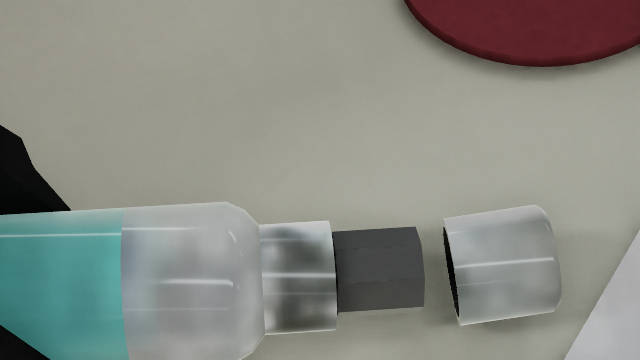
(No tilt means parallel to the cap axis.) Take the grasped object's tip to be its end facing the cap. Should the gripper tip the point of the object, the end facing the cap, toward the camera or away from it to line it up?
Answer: Toward the camera

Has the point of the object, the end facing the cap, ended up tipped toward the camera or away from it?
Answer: Away from it

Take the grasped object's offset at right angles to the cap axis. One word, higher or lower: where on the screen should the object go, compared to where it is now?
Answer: lower

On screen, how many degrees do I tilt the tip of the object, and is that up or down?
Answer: 5°, up
